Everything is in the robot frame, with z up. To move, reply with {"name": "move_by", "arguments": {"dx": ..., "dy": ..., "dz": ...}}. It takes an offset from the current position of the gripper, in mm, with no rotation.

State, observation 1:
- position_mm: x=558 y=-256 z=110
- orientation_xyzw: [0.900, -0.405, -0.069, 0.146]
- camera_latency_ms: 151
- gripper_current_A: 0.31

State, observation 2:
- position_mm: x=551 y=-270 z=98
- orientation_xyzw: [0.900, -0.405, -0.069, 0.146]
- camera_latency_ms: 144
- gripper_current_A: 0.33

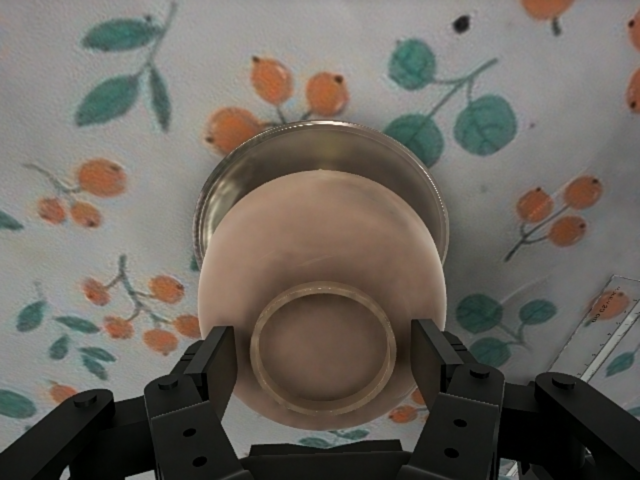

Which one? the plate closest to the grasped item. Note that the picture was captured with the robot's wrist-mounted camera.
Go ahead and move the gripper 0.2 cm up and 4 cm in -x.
{"name": "move_by", "arguments": {"dx": -40, "dy": 0, "dz": 2}}
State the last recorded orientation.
[0.900, -0.405, -0.069, 0.146]
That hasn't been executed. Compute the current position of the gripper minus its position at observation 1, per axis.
x=-7 y=-14 z=-12
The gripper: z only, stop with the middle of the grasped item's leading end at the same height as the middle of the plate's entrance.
{"name": "move_by", "arguments": {"dx": 0, "dy": 0, "dz": -29}}
